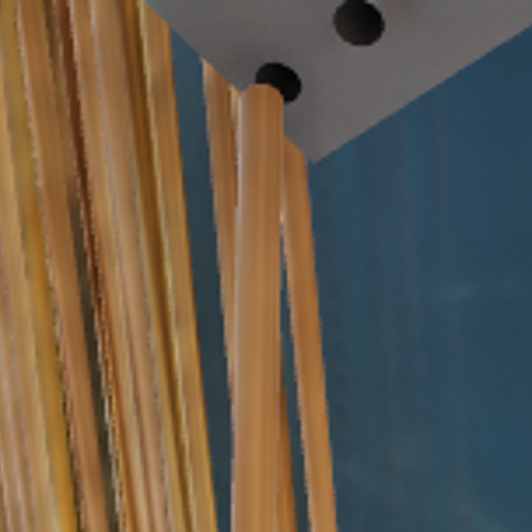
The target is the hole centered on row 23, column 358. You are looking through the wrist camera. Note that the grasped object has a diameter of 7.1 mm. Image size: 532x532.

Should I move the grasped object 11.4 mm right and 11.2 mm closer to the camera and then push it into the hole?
No. Tilt the grasped object's rear end 14° left and 6° closer to the camera, pivoting on its leading end. Then make that move, and guide it straight in.
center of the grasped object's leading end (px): [261, 97]
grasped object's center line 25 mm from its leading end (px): [259, 241]
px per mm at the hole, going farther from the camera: 5.7
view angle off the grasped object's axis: 52°
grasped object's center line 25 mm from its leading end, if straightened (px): [223, 222]
